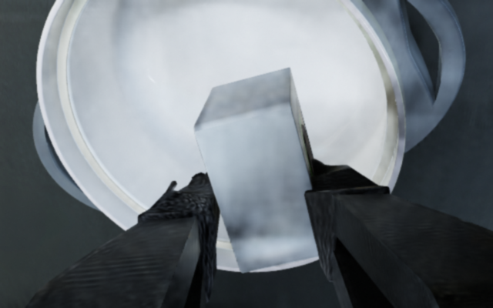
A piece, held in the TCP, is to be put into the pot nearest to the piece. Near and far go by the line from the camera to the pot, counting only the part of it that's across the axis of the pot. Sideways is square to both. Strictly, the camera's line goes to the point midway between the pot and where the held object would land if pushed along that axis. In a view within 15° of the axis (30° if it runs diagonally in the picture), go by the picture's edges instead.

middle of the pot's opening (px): (209, 130)
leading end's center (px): (269, 139)
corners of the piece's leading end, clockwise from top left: (213, 85), (289, 65), (322, 190), (251, 206)
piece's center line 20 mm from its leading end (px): (267, 166)
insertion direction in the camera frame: [0.24, -0.53, 0.81]
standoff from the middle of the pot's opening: 8.3 mm
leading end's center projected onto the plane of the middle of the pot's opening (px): (275, 125)
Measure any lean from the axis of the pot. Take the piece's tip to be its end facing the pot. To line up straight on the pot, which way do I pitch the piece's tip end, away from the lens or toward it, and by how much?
Toward the lens, 14°
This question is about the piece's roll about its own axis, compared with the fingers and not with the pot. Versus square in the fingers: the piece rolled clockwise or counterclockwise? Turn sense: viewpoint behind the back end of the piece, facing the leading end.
counterclockwise
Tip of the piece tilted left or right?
Left
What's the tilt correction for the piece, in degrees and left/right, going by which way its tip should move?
4° right
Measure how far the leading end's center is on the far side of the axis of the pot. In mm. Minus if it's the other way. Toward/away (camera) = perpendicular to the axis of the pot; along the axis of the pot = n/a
-12.4
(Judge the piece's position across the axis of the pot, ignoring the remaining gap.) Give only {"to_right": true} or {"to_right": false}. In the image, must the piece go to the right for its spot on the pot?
{"to_right": false}
